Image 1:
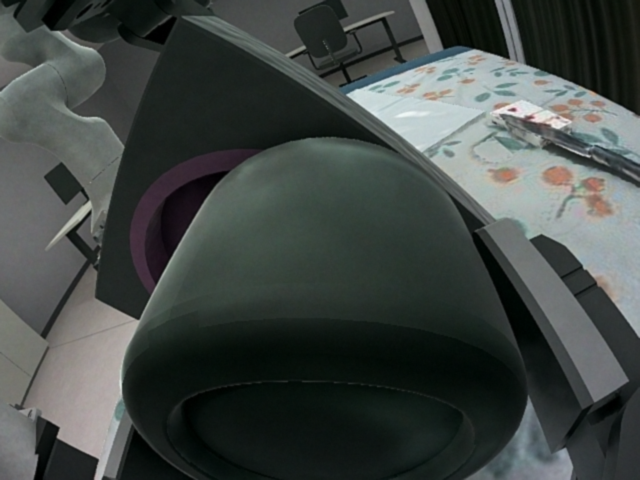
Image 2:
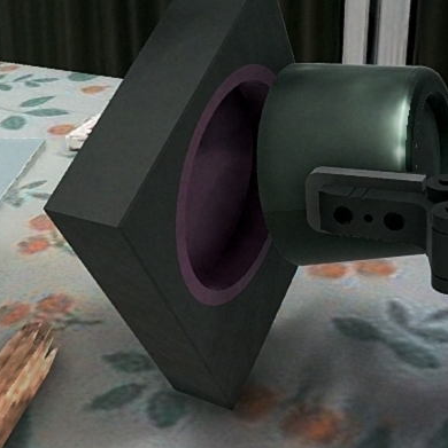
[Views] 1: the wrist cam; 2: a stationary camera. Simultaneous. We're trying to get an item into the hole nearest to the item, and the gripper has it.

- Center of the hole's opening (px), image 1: x=257, y=280
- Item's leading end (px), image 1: x=328, y=285
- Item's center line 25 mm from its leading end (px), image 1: x=325, y=355
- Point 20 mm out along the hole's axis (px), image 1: x=248, y=329
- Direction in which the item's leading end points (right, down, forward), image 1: [0.05, -0.46, 0.89]
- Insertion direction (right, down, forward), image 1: [-0.01, -0.62, 0.78]
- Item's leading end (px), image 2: x=302, y=164
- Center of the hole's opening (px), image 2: x=239, y=187
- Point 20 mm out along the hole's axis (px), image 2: x=289, y=197
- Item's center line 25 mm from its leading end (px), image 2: x=366, y=162
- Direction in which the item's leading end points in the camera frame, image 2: [-0.81, 0.00, 0.59]
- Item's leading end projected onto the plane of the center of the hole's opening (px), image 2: x=270, y=159
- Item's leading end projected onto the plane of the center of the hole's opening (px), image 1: x=327, y=252
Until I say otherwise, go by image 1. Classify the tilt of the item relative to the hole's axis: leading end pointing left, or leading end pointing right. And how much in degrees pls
4.3° right
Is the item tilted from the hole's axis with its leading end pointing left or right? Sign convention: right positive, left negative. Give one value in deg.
4.3
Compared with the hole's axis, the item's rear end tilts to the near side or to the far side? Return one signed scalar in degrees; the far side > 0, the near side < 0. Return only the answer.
-10.9
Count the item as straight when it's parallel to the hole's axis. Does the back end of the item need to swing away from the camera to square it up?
Yes
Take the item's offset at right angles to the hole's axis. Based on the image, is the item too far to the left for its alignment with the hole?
No
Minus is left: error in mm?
21 mm
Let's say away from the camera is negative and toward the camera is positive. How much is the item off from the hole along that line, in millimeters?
+15 mm
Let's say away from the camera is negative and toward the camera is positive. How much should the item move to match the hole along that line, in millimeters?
-15 mm
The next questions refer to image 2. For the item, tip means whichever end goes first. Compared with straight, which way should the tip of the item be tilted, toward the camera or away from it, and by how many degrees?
Toward the camera, 3.3°
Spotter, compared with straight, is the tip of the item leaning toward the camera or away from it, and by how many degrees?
Away from the camera, 3.3°
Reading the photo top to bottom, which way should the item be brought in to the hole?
Toward the bottom
